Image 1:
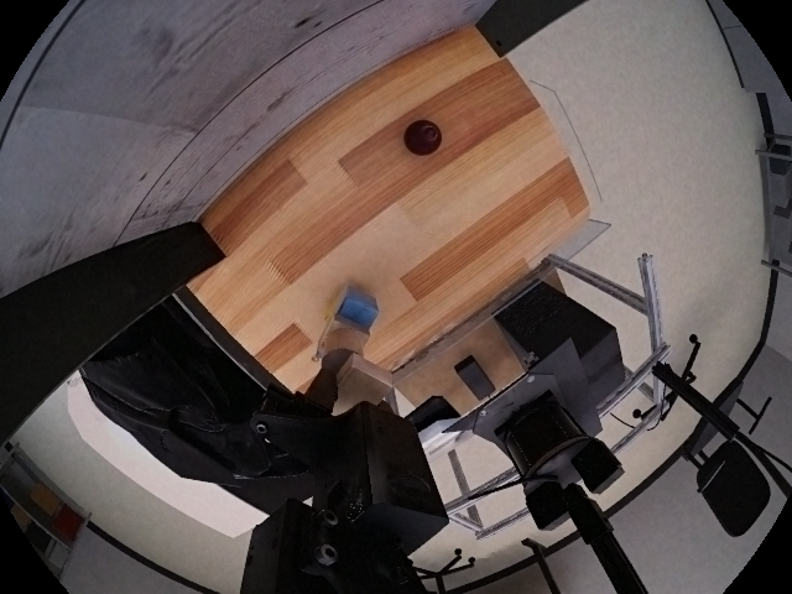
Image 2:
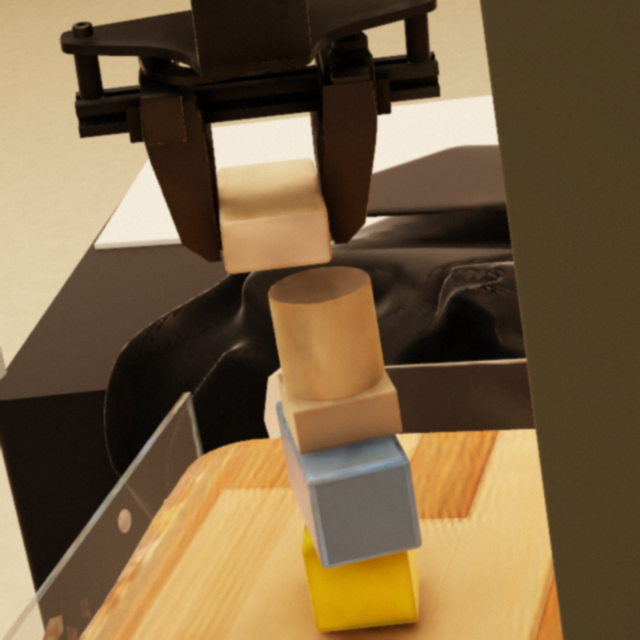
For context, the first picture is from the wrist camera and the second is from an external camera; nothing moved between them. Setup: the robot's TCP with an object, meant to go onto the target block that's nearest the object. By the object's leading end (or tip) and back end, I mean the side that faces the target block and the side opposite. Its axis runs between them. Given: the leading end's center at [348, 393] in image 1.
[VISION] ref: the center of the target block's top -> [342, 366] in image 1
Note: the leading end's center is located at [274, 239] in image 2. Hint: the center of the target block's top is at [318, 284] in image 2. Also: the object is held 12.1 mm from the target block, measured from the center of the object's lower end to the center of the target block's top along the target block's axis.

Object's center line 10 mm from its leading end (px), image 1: [346, 403]
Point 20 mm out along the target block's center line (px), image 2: [307, 217]
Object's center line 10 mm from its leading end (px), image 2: [270, 205]
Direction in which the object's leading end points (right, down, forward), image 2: [0.10, 0.95, 0.31]
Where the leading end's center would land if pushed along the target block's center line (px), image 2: [281, 279]
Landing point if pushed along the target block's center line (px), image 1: [348, 382]
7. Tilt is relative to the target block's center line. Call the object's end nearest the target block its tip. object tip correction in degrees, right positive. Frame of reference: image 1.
-4
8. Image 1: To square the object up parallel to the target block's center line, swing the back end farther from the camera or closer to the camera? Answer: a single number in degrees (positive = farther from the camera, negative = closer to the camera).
-1
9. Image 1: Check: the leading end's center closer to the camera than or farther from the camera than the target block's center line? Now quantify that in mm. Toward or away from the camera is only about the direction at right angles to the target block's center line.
13.5 mm farther
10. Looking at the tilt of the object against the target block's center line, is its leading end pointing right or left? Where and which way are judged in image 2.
Left
